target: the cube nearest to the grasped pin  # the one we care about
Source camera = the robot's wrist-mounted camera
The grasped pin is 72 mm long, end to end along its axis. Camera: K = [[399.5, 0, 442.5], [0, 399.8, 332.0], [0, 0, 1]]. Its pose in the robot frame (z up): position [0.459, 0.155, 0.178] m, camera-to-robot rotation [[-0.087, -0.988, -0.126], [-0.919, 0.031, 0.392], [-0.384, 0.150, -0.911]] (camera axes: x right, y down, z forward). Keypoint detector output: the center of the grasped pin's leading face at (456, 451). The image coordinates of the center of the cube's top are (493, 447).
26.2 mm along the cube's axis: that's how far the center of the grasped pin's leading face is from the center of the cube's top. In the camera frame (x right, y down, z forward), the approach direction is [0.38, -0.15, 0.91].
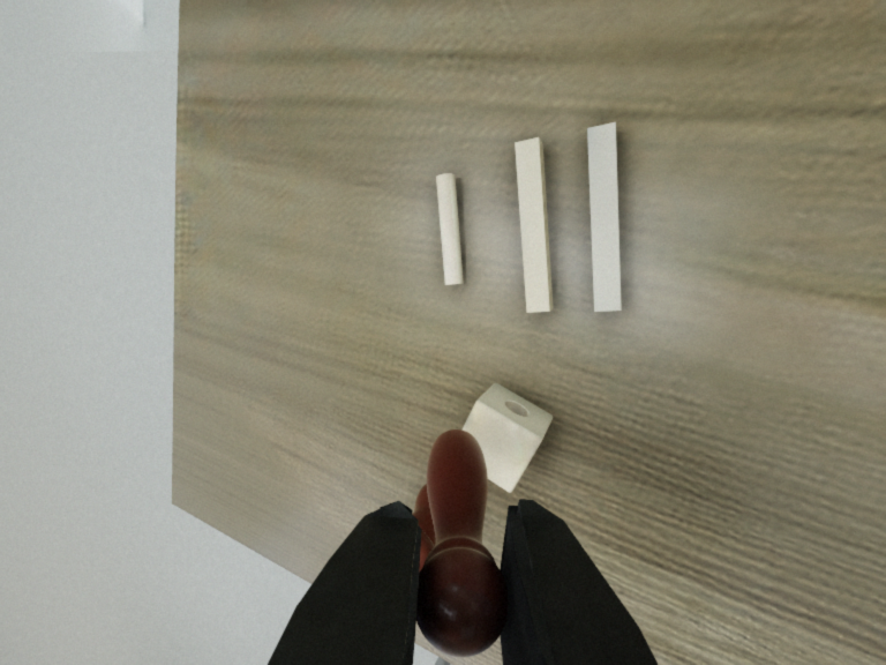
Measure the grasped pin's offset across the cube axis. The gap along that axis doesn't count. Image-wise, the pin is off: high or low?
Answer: High
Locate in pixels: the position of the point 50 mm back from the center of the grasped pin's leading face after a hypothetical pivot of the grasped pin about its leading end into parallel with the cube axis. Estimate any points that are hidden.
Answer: (380, 541)
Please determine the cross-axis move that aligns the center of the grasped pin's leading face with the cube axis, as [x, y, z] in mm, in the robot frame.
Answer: [-9.5, -5.4, 0.0]
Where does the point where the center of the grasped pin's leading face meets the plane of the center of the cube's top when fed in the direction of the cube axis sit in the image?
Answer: (478, 424)
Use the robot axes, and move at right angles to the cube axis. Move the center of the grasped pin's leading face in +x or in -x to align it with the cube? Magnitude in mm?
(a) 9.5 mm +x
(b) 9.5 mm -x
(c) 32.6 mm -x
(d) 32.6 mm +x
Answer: b
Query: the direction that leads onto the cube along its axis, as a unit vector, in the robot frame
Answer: [0.00, 0.00, -1.00]
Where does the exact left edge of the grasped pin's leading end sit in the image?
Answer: (431, 451)
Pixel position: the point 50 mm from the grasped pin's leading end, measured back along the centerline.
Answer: (459, 548)
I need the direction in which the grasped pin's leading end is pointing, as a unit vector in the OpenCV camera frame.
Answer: [0.02, -0.14, 0.99]
